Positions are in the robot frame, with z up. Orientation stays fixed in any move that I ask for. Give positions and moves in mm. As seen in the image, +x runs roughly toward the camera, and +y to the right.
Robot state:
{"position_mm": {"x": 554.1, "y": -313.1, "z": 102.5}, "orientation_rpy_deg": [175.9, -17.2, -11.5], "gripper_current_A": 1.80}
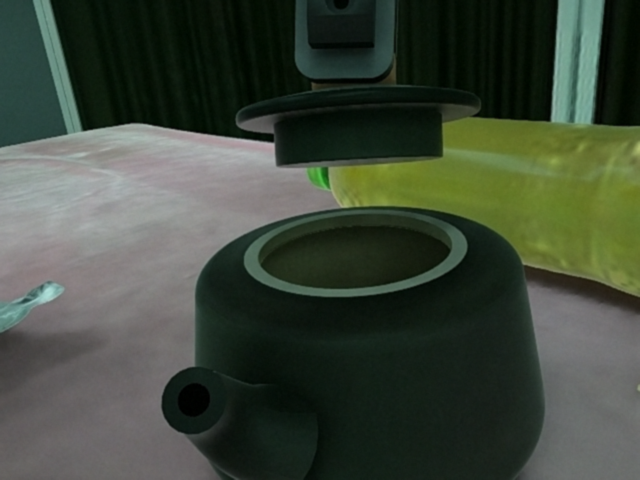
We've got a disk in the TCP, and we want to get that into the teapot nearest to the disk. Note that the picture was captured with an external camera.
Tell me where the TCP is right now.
{"x": 554.1, "y": -313.1, "z": 102.5}
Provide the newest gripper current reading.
1.80 A
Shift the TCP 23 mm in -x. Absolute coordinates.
{"x": 531.1, "y": -313.1, "z": 102.5}
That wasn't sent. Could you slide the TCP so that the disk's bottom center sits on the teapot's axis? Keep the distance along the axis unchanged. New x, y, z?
{"x": 556.5, "y": -316.2, "z": 102.5}
